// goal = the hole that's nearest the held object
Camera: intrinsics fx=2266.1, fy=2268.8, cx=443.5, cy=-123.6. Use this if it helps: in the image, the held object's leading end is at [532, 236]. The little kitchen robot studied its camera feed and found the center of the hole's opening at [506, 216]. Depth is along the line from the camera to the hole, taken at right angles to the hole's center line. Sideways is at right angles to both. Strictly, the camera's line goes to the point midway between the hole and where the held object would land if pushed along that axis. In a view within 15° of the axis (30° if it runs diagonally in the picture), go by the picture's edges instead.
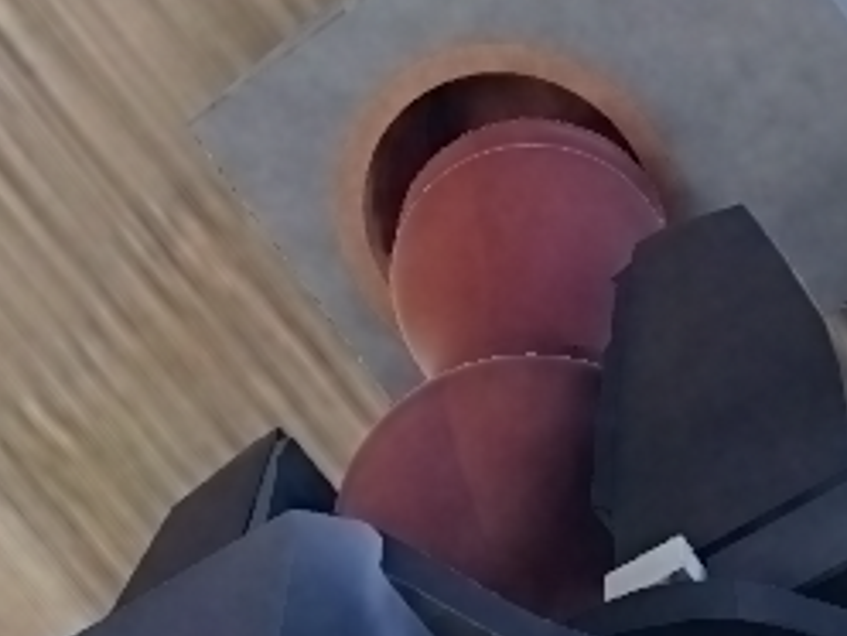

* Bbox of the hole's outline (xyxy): [363, 73, 653, 357]
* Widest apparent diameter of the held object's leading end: 269 px
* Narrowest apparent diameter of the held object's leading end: 238 px
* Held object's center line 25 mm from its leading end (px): [534, 383]
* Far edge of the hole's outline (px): [436, 333]
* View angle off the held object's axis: 28 degrees
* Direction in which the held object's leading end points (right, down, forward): [0.03, -0.33, 0.94]
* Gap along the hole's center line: 4 mm
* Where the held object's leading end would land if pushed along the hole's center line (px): [541, 221]

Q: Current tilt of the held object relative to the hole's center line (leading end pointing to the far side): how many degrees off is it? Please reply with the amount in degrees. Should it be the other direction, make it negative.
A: -2

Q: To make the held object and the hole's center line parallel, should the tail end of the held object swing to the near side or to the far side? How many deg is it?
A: 2 degrees to the near side

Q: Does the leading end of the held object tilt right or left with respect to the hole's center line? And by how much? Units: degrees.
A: 14 degrees left

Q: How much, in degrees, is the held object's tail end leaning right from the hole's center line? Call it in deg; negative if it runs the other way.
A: 14
